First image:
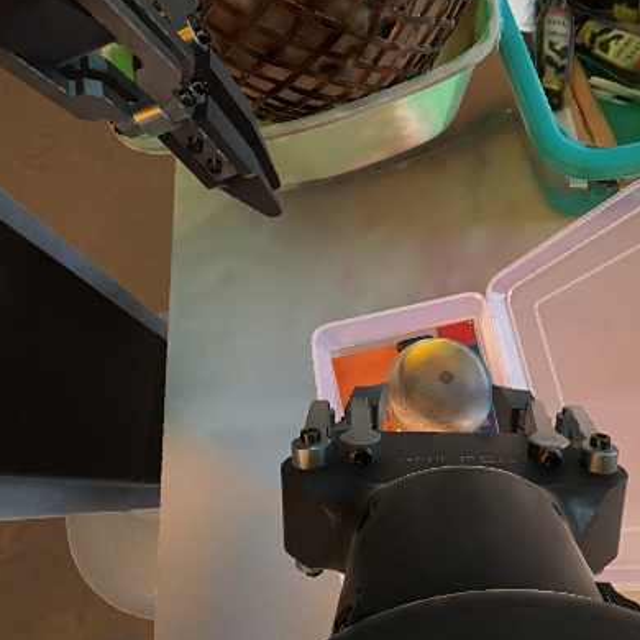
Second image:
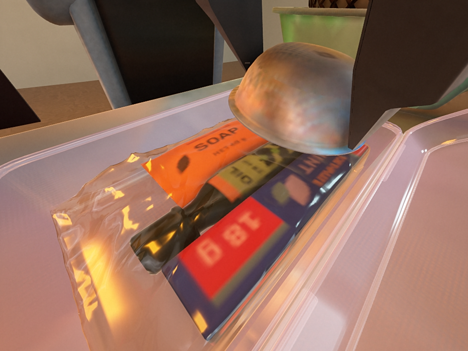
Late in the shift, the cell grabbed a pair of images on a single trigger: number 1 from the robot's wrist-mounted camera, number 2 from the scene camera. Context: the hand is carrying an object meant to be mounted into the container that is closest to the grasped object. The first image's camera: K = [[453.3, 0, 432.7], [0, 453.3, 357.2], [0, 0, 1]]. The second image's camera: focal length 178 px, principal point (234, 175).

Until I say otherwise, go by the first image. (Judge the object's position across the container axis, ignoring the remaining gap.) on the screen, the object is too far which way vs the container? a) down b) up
b

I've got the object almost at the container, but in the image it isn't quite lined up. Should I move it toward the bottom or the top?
bottom

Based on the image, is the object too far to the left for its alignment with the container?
No

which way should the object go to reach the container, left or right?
left

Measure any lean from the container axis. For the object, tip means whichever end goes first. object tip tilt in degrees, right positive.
-8

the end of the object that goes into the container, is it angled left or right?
left

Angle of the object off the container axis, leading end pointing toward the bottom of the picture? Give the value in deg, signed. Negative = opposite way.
4

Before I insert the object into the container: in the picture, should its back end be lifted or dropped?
Dropped

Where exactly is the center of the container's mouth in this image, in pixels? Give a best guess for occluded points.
(421, 441)

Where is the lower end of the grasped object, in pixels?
(438, 388)

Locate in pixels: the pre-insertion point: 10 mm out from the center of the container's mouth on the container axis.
(418, 439)

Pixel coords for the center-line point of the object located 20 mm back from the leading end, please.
(440, 377)

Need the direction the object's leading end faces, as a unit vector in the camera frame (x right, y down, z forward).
[-0.04, 0.34, 0.94]

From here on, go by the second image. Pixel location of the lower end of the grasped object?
(295, 109)

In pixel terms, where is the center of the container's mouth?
(230, 144)

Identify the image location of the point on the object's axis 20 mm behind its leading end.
(318, 54)

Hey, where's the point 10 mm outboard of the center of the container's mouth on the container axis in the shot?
(230, 124)

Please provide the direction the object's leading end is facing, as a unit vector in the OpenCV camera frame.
[-0.14, 0.66, 0.74]

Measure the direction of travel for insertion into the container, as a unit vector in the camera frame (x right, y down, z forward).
[-0.01, 0.72, 0.69]

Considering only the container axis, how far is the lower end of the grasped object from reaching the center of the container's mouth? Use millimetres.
14.3 mm

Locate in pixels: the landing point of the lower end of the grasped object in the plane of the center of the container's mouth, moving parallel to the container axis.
(288, 138)

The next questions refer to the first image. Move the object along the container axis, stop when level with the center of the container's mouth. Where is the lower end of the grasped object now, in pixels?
(440, 394)

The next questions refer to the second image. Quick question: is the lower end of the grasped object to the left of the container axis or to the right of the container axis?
right

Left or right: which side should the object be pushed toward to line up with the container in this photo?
left

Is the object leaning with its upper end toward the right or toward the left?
Its upper end is leaning toward the right.

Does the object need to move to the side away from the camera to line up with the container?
No

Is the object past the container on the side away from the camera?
Yes
